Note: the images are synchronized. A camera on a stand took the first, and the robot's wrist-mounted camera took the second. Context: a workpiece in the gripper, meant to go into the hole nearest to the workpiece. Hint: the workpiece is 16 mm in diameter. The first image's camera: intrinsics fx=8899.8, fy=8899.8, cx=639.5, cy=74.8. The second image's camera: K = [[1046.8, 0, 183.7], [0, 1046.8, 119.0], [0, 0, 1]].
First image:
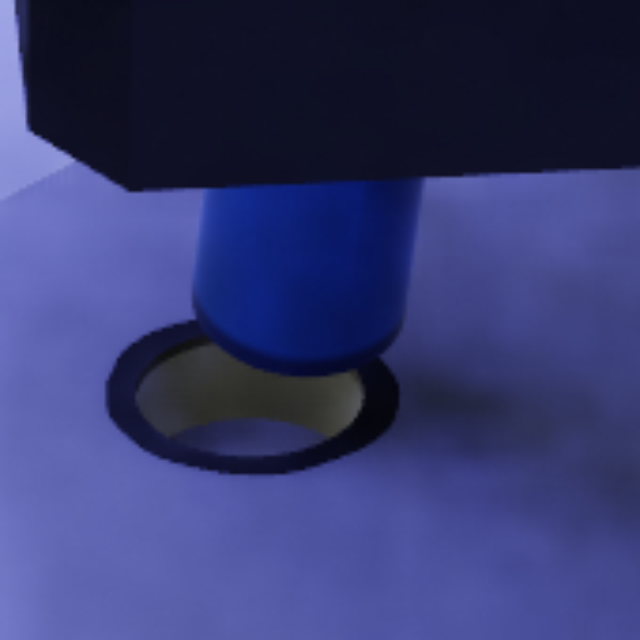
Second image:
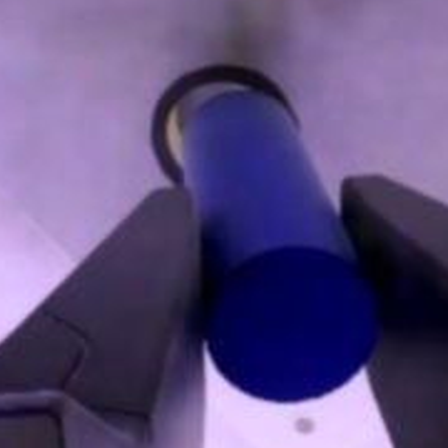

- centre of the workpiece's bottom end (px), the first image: [297, 304]
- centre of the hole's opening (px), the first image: [249, 392]
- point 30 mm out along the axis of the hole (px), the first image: [252, 50]
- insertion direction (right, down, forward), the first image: [-0.03, 0.85, 0.52]
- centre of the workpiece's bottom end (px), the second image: [239, 145]
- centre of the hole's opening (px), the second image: [224, 137]
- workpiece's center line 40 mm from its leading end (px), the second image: [278, 279]
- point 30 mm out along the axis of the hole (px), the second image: [191, 235]
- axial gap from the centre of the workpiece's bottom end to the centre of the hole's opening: 9.9 mm
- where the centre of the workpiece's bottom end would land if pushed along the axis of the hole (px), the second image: [247, 117]
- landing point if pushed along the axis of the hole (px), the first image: [296, 416]

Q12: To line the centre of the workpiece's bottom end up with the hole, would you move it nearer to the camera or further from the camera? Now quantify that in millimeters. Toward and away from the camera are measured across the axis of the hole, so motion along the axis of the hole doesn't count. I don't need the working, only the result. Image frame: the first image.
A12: further, 3.2 mm

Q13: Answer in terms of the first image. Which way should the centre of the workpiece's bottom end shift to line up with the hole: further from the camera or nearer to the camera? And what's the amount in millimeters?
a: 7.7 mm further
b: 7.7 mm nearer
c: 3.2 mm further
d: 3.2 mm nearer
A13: c

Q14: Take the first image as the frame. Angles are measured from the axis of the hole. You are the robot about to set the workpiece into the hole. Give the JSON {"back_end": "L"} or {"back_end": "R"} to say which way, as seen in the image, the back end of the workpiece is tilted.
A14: {"back_end": "R"}

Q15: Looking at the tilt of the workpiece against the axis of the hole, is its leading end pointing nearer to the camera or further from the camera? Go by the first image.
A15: further

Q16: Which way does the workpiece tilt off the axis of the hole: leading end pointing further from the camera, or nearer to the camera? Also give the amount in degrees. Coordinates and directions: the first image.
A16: further, 12 degrees

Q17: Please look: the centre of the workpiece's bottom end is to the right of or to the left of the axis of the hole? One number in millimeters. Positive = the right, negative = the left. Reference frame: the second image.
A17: +2.4

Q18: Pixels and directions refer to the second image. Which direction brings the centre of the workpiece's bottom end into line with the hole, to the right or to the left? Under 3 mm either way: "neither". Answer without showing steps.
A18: neither

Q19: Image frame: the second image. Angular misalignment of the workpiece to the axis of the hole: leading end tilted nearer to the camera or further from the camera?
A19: further
